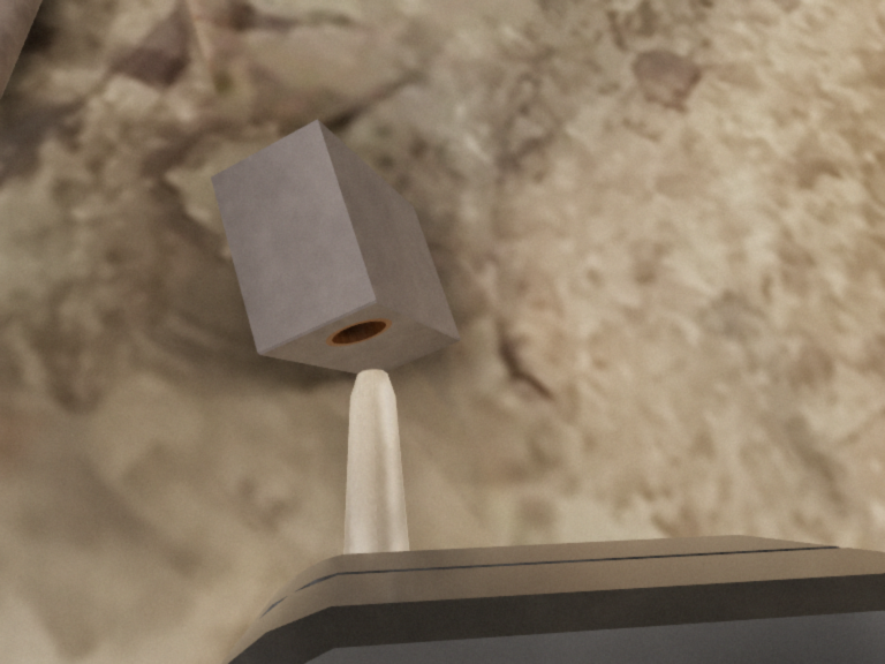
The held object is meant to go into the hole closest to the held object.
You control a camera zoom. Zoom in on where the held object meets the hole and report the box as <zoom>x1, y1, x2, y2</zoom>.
<zoom>210, 200, 540, 530</zoom>
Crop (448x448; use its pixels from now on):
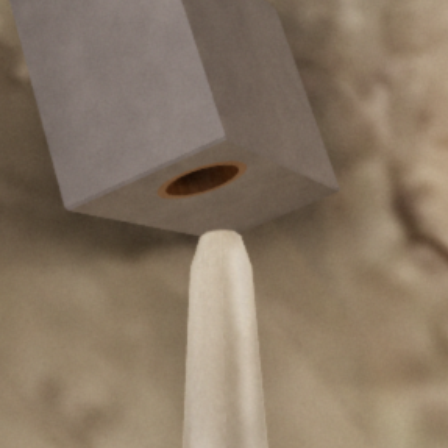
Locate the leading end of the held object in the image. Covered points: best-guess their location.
[220, 233]
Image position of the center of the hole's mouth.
[202, 180]
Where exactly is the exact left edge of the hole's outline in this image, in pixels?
[165, 192]
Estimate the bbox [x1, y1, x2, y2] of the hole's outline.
[166, 164, 238, 195]
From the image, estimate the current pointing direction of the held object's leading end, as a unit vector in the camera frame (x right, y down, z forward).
[-0.05, -0.96, 0.28]
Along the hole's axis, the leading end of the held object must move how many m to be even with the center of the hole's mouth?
0.0101 m
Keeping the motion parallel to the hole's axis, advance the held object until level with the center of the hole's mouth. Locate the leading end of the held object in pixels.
[201, 173]
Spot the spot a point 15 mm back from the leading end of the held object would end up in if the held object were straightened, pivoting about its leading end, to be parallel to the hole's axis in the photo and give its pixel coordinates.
[249, 326]
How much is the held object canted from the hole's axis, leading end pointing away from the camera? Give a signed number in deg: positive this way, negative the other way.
0
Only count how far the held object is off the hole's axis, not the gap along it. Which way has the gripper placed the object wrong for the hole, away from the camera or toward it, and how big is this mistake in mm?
Toward the camera, 3.6 mm.
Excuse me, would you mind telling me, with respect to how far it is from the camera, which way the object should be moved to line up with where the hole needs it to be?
Farther from the camera
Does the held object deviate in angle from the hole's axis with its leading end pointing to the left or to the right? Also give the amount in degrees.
16° right
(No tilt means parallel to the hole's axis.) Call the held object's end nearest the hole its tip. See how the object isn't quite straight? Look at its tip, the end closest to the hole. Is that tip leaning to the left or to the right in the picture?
Right
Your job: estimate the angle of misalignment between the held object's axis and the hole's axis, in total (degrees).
16
